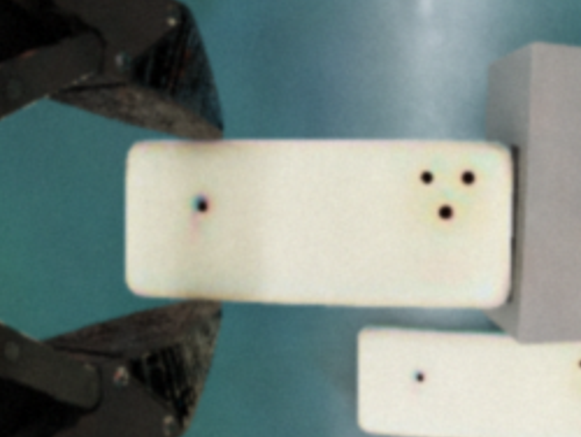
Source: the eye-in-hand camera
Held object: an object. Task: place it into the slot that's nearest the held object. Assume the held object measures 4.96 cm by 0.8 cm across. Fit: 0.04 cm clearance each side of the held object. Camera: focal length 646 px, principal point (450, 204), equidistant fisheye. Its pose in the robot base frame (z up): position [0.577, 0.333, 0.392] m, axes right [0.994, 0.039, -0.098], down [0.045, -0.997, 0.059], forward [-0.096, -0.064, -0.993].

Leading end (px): (510, 225)
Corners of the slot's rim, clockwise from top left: (510, 144), (519, 144), (511, 307), (503, 301)
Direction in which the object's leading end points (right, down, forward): [1.00, 0.01, 0.02]
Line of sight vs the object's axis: 83.4 degrees
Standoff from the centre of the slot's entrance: 2.7 mm
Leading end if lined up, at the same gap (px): (503, 225)
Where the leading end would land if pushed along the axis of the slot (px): (519, 225)
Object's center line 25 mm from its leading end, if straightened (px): (429, 223)
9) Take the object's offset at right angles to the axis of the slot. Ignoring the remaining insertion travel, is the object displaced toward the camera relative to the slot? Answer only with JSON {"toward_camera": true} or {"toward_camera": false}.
{"toward_camera": true}
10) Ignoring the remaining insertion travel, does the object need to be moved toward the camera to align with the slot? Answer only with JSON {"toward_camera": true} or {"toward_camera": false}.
{"toward_camera": false}
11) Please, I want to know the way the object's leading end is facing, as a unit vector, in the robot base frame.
[0.99, 0.02, -0.12]
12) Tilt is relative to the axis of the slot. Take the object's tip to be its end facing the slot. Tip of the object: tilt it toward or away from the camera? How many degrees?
Away, 11.8°
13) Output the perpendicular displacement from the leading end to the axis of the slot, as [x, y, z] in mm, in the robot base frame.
[-2.3, -0.9, -7.0]
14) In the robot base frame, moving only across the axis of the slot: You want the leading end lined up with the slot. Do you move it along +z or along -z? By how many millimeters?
Hard to tell from this view: probably between 14.0 mm -z and 4.0 mm -z. I'd look again from closer, or from another side.
